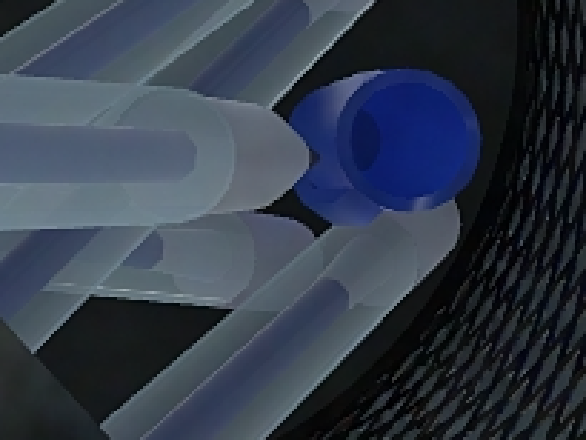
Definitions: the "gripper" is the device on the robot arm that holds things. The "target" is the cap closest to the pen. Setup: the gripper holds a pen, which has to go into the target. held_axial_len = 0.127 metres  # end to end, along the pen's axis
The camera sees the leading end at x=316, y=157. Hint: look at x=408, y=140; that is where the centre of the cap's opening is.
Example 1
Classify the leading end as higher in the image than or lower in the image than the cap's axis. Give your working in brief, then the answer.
Leading end at x=316, y=157, cap at x=408, y=140
Gap along the axis ≈ 2.8 mm
Pushed straight in, it lands at x=311, y=157
Its miss has a component of 17.1 px toward the bottom of the picture
Scale that way ≈ 15.41 px/mm
Offset = 17.1 / 15.41 = 1.1 mm
Final answer: Lower

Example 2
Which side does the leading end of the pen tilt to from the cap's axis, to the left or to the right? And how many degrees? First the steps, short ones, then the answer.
Leading end at x=316, y=157
30 mm back along its center line: x=137, y=154
If it were straight, that would be at x=380, y=164
The difference has a component of 238.3 px to the left
At about 18.88 px/mm, that's 238.3 / 18.88 = 12.6 mm
Its tail end leans asin(12.6 / 30) = 25° that way, so its leading end points to the right
Final answer: 25° right

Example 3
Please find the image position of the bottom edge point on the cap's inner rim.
x=409, y=199

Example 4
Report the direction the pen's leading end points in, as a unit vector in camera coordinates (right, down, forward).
[0.48, 0.07, 0.88]
